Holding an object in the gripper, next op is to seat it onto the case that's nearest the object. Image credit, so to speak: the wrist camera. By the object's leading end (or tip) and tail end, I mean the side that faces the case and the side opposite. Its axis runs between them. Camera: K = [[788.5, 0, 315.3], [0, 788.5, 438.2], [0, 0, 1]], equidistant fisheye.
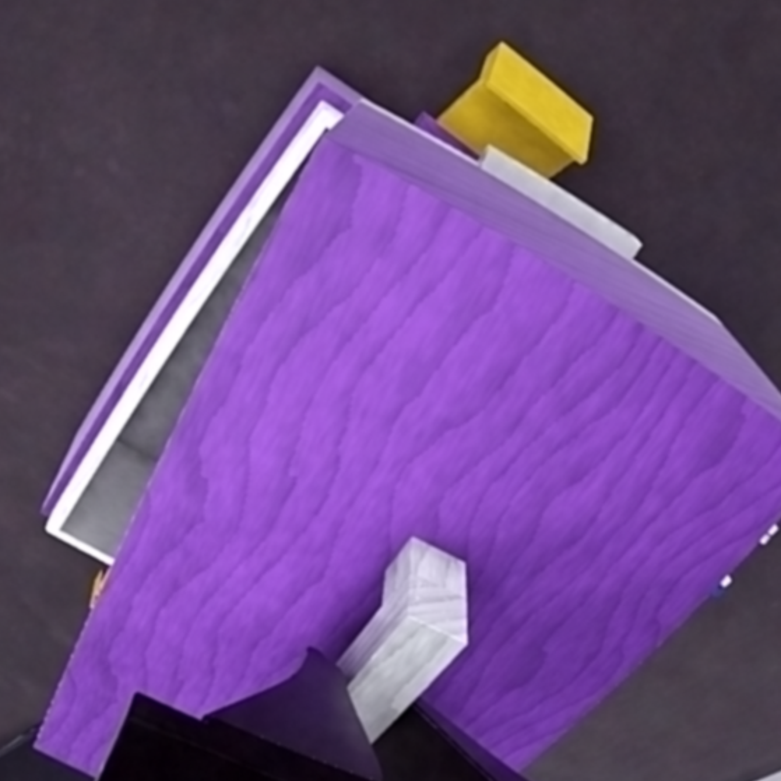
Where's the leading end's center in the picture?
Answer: (381, 468)

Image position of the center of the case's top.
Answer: (298, 431)

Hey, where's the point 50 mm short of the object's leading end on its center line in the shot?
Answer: (367, 578)

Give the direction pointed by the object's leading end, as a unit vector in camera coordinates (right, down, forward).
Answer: [0.14, -0.48, 0.86]

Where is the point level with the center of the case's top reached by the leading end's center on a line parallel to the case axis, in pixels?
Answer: (377, 435)

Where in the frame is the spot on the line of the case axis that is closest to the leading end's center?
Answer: (297, 464)

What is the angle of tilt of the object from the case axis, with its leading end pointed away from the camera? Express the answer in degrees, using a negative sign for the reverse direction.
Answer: 3

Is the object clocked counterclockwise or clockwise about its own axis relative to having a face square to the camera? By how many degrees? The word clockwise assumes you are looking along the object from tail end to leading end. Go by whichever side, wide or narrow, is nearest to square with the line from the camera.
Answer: clockwise, 23°

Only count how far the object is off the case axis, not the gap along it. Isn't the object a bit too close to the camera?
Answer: No

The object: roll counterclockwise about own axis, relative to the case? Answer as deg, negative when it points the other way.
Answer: 8

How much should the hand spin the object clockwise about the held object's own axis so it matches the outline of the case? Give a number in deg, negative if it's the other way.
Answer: 8

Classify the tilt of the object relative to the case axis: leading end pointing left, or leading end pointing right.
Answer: right

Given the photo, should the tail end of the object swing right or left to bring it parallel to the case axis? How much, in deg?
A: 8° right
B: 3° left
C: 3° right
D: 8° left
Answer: A
